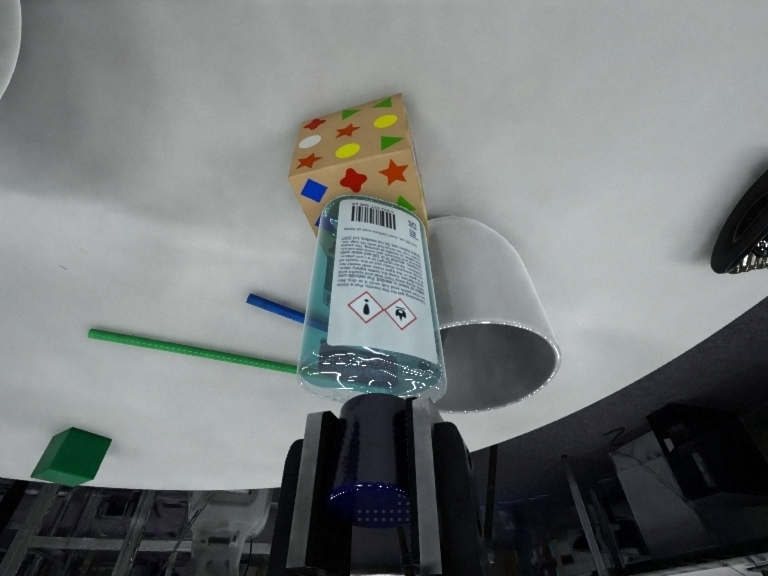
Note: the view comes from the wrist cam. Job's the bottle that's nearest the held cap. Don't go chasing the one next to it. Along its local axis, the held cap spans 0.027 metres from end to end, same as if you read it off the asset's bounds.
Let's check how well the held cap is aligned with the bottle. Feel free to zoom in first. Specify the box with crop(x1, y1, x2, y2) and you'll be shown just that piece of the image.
crop(270, 360, 470, 560)
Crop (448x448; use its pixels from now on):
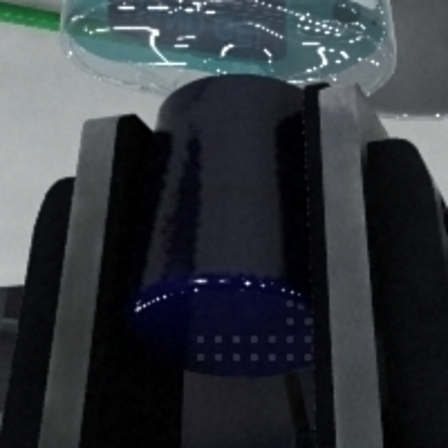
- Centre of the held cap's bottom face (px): (244, 126)
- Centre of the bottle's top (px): (232, 86)
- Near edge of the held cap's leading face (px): (245, 71)
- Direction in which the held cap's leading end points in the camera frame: [0.05, -0.61, 0.79]
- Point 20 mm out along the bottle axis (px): (233, 236)
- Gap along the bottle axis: 6 mm
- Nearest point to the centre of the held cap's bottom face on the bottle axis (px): (232, 128)
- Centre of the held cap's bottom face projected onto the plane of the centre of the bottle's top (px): (243, 85)
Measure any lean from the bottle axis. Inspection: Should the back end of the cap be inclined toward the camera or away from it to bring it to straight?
The back end should be inclined 10° away from the camera.
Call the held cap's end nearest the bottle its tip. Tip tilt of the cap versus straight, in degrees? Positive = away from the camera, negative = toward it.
+10°
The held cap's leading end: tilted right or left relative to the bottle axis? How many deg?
Right, 4°
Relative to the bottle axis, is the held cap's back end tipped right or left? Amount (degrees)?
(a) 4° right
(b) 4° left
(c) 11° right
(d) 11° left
b
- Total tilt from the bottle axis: 10°
